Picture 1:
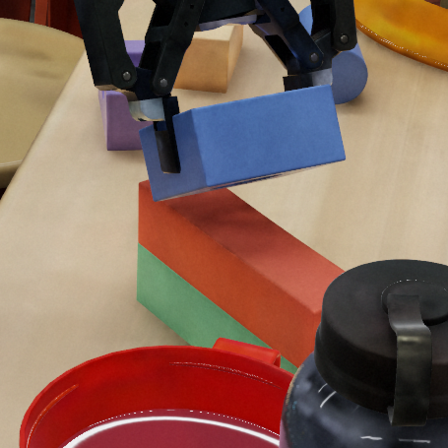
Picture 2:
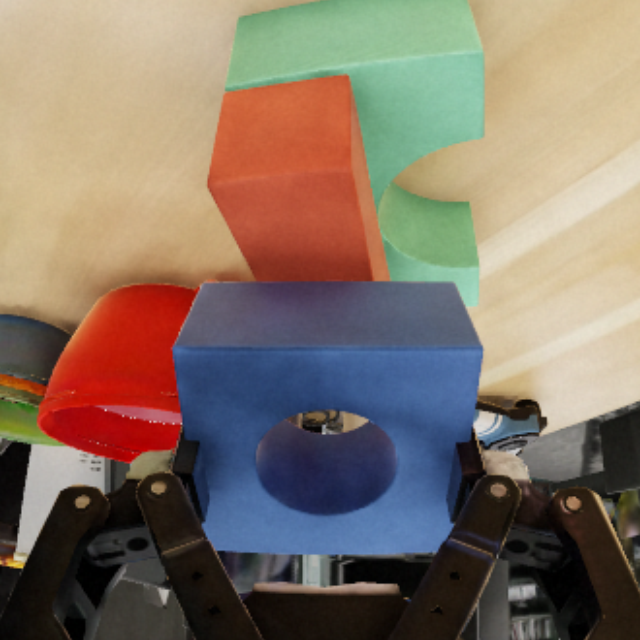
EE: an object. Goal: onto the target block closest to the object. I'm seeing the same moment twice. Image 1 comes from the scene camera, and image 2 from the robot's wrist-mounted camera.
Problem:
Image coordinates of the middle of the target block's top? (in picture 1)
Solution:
(251, 234)
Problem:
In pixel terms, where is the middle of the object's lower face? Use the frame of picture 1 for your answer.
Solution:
(248, 181)
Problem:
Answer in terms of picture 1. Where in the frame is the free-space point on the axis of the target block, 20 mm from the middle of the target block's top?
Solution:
(252, 199)
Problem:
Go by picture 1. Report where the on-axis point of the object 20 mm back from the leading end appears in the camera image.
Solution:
(239, 142)
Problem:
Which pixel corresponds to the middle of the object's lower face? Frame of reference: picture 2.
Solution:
(328, 387)
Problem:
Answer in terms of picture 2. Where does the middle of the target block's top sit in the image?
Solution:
(330, 318)
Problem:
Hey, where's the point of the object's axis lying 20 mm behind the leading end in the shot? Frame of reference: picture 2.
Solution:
(328, 426)
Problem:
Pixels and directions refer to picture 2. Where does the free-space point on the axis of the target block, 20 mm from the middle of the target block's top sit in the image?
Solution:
(330, 371)
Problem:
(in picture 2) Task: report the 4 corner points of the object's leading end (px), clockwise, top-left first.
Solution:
(199, 280), (457, 279), (434, 472), (224, 472)
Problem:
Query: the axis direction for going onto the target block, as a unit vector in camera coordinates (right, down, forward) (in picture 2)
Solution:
[0.02, -0.86, 0.50]
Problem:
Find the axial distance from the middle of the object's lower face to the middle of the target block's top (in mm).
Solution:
27.7 mm
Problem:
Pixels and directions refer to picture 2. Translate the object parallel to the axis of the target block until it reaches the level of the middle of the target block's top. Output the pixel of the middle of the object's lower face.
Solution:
(329, 311)
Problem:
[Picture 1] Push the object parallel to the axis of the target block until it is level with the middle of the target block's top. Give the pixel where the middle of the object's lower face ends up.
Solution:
(245, 229)
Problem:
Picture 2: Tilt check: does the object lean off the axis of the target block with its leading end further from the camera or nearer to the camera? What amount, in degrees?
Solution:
Further, 34°
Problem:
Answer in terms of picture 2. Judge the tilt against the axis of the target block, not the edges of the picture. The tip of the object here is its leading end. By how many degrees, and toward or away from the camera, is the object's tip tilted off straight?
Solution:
34 degrees, away from the camera.
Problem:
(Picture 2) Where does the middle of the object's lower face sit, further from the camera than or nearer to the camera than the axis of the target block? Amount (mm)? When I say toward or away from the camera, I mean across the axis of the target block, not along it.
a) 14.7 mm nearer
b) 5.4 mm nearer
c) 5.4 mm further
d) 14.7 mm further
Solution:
b
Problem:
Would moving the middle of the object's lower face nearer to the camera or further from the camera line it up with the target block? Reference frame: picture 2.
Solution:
Further
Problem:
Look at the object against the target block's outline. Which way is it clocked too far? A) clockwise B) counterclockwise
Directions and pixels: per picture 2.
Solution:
A
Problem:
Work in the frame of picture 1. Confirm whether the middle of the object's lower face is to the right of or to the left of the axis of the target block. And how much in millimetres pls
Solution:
Left, 2.9 mm
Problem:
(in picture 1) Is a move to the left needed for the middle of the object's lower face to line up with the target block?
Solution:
No
